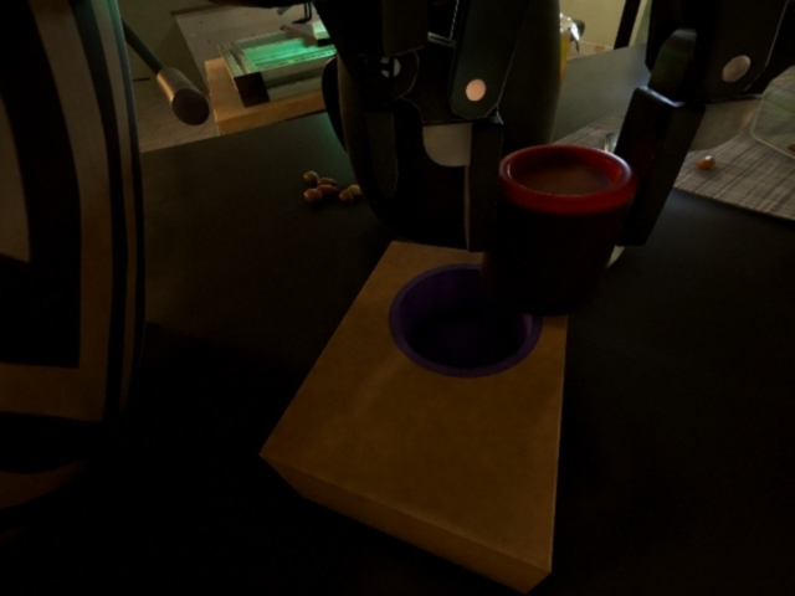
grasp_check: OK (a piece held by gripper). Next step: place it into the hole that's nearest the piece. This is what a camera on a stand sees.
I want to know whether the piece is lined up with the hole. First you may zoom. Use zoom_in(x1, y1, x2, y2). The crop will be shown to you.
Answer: zoom_in(320, 90, 730, 500)
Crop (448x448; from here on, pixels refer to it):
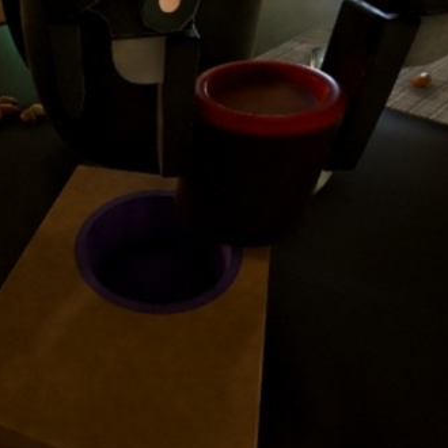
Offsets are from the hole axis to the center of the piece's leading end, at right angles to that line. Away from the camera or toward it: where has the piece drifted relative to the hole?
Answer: Away from it
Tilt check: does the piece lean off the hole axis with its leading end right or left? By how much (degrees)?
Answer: left, 1°
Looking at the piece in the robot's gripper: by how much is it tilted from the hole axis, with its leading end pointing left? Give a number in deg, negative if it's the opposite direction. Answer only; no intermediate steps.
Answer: 1
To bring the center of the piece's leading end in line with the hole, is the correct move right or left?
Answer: left
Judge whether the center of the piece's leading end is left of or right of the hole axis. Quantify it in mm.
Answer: right, 22.4 mm
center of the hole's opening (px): [155, 242]
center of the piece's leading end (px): [236, 203]
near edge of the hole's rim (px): [143, 302]
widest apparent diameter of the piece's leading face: 129 px
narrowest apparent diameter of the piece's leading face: 79 px
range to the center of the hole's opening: 11.6 cm
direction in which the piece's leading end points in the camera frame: [0.11, 0.71, 0.70]
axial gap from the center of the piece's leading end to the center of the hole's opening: 0.4 mm
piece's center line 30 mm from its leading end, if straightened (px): [254, 118]
